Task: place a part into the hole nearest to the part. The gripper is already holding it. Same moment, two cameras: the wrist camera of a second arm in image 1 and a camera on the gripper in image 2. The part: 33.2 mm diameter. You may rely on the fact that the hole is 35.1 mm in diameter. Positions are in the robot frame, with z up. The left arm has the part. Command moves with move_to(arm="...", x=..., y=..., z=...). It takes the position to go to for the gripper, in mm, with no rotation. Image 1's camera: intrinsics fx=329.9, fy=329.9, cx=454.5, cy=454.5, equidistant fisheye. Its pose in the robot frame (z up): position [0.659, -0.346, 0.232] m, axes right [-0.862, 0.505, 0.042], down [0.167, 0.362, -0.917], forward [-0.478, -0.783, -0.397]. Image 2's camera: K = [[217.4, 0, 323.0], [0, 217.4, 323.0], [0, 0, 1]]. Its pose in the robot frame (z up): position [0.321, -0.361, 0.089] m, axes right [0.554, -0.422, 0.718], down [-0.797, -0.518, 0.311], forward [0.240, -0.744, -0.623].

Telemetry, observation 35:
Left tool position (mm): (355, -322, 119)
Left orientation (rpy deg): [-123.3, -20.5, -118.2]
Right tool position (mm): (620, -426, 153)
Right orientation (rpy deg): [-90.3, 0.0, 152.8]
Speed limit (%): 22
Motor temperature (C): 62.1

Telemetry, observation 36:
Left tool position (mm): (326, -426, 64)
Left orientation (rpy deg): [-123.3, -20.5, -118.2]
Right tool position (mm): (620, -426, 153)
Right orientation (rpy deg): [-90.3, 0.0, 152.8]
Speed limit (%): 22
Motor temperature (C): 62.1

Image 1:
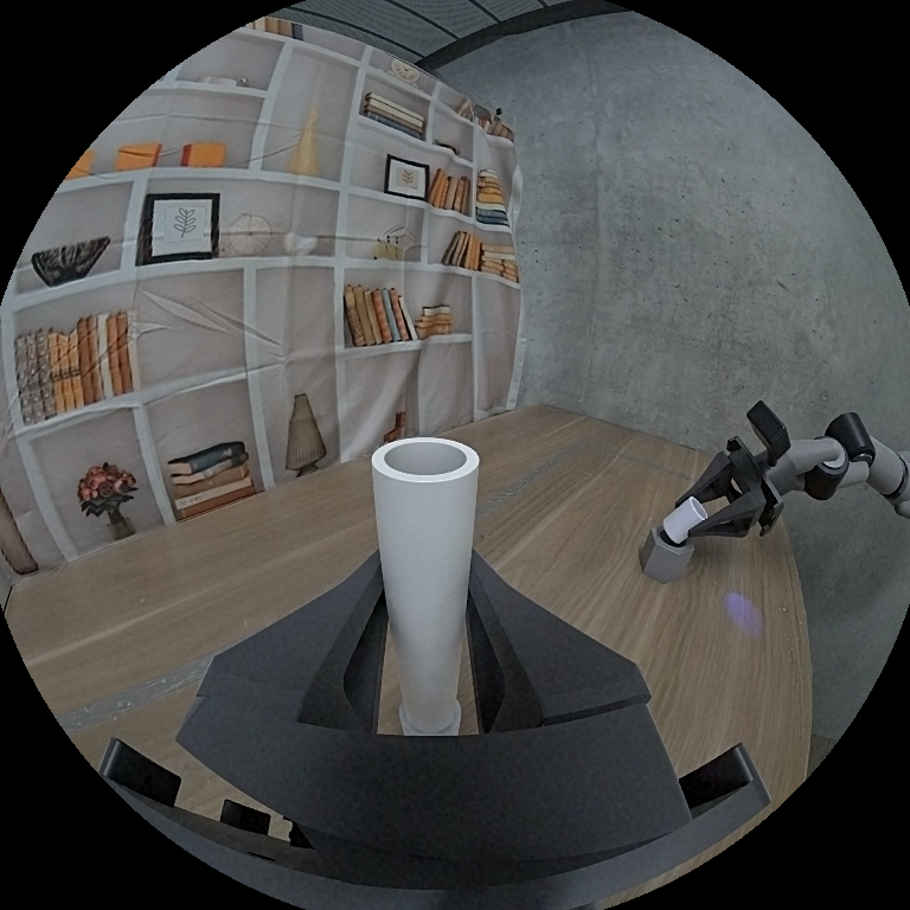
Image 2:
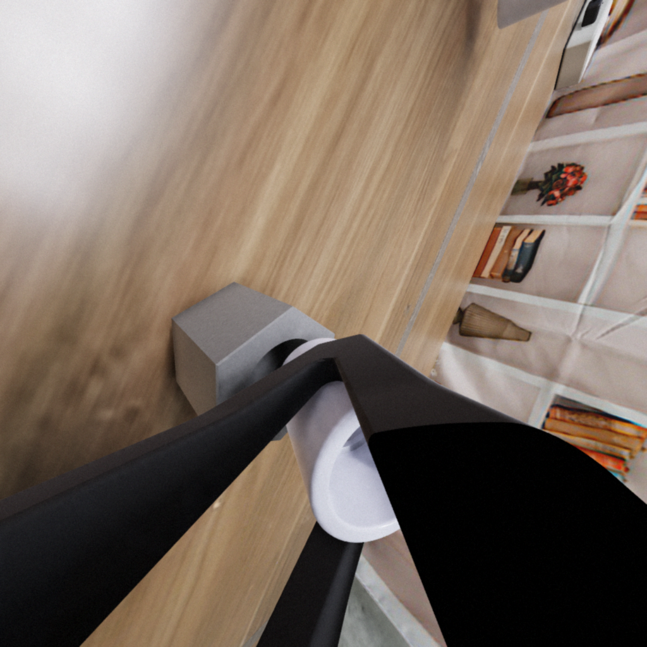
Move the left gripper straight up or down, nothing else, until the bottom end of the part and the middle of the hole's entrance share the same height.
move_to(arm="left", x=326, y=-426, z=53)
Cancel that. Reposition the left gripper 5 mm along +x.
move_to(arm="left", x=331, y=-426, z=64)
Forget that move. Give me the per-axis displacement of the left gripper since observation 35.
(-29, -104, -55)
